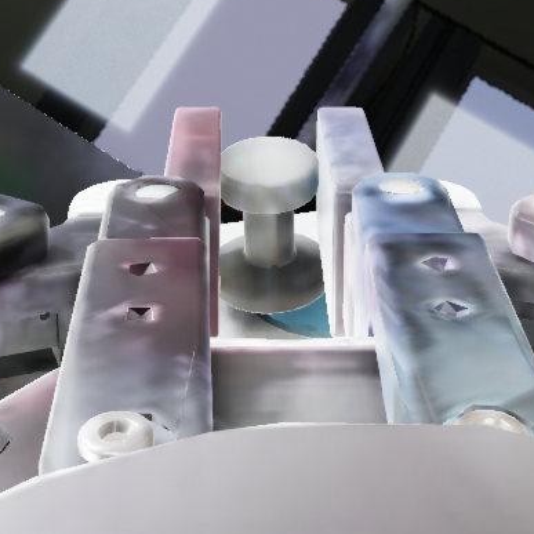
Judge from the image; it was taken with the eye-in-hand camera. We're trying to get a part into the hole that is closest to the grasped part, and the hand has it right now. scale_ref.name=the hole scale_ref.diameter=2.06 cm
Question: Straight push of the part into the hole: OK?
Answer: No. Tilt the part's tail end 11° right, pivoting on its leading end. Move the part 0.64 cm right and 0.45 cm farther from the camera. Then guide it straight in.
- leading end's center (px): (270, 278)
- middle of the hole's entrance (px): (307, 291)
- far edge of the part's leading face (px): (278, 244)
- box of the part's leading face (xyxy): [208, 244, 332, 316]
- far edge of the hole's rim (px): (314, 258)
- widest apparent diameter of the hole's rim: 124 px
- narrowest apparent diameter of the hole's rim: 71 px
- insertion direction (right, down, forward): [-0.19, 0.91, 0.38]
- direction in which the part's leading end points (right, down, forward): [0.01, 0.92, 0.39]
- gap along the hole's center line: 0.40 cm
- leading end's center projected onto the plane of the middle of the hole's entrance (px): (266, 298)
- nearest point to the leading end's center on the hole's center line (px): (312, 272)
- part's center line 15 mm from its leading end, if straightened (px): (287, 199)
